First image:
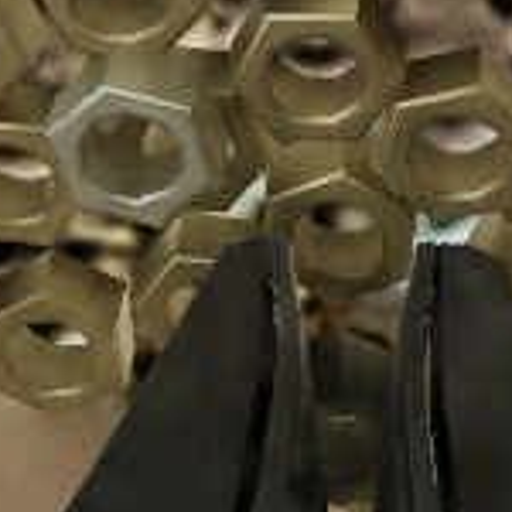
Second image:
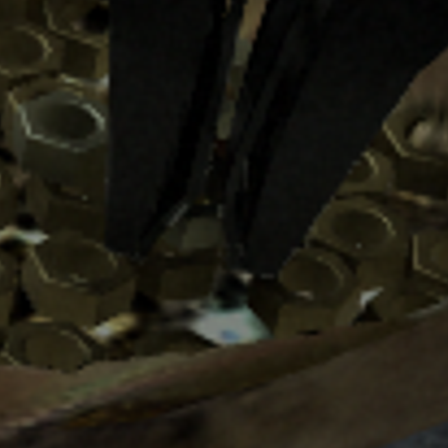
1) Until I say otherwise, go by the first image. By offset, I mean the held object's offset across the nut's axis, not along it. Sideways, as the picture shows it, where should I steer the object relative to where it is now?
Further left
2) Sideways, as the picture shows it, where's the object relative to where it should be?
Too far right
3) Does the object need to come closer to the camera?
Yes.
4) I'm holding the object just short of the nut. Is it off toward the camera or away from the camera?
It's off away from the camera.
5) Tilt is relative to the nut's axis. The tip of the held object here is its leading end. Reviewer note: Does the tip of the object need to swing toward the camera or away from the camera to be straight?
The tip needs to swing 7° away from the camera.
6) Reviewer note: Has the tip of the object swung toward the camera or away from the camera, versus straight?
The tip has swung 7° toward the camera.
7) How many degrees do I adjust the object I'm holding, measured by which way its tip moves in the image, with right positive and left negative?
4°
